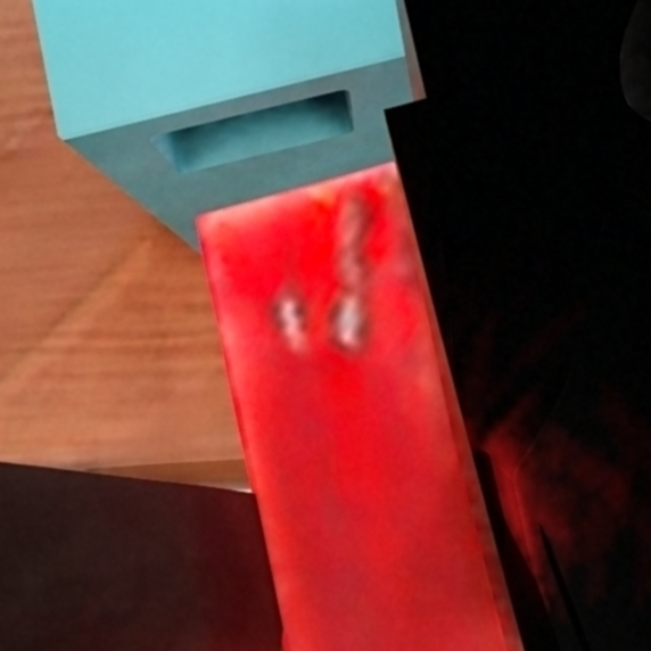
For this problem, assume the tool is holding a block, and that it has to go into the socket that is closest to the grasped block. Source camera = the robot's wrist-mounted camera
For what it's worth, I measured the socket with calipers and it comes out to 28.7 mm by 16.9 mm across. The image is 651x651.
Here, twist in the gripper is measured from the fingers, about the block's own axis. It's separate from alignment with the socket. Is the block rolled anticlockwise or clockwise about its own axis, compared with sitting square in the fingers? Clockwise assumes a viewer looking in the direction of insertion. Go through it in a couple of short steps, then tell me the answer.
Across its leading end, its midline runs from [212, 222] to [406, 169]
Square in the fingers, that would run from [211, 222] to [407, 170]
So it's rolled about 2° anticlockwise
So: Anticlockwise
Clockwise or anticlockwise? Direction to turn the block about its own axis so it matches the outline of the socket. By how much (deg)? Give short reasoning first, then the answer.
Across its leading end, its midline runs from [212, 222] to [406, 169]
Matched to the socket, that would run from [208, 219] to [407, 173]
So it's rolled about 9° anticlockwise
So: Clockwise, 9°
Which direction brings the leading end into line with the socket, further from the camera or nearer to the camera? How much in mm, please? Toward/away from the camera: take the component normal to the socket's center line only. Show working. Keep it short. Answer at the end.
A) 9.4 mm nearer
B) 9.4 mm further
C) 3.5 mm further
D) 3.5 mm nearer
Leading end at [307, 196], socket at [258, 134]
Gap along the axis ≈ 13.7 mm
Pushed straight in, it lands at [285, 101]
Its miss has a component of 26.4 px nearer to the camera
Scale that way ≈ 2.81 px/mm
Offset = 26.4 / 2.81 = 9.4 mm
So: B
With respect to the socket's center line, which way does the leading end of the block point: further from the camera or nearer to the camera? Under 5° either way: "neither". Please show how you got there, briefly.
If it were straight, the block would be seen about 74° from end-on
It's seen about 76° from end-on
Its rear end leans 76 - 74 = 2° further from the camera, so its leading end points nearer to the camera
So: neither
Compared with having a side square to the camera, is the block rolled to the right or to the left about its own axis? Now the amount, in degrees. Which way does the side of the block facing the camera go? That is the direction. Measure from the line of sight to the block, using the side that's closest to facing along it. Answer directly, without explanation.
Left, 11°
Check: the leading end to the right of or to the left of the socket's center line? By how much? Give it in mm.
Right, 4.9 mm
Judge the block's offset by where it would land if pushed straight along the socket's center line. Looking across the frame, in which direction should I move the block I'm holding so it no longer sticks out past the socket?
To the left.
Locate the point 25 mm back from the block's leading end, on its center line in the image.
[347, 379]
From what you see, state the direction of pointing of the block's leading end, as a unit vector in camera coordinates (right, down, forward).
[-0.21, -0.97, 0.07]
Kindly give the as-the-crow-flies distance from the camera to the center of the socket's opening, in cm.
11.5 cm
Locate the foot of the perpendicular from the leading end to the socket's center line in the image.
[277, 222]
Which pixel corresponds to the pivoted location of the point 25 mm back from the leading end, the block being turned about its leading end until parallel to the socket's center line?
[348, 379]
